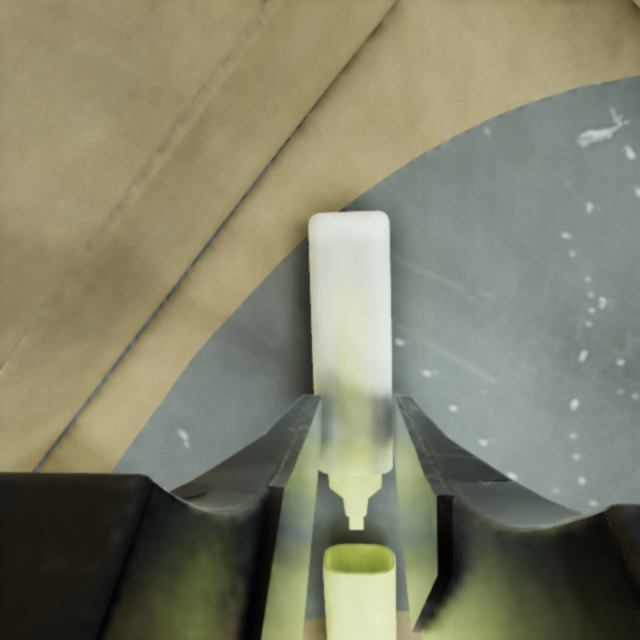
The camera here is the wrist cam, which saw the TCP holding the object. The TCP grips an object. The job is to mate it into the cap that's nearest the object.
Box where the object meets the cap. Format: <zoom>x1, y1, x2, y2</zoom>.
<zoom>270, 430, 440, 600</zoom>
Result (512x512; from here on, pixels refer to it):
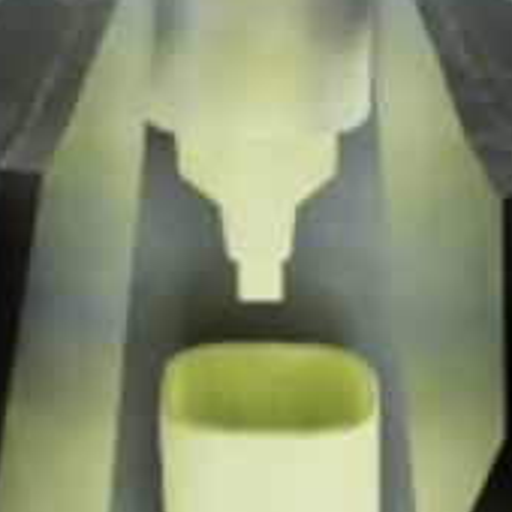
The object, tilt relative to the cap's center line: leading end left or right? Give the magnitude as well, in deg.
left, 1°
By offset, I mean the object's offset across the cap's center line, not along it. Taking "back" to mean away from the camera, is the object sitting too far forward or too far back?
too far forward
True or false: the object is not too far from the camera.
True
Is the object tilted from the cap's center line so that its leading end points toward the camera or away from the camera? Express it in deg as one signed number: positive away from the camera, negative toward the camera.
1
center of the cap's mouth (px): (268, 386)
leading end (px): (260, 298)
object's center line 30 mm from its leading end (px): (253, 36)
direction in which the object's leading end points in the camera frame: [0.04, 0.98, 0.20]
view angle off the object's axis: 56°
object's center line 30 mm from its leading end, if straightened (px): (251, 34)
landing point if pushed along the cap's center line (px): (263, 396)
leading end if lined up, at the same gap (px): (264, 288)
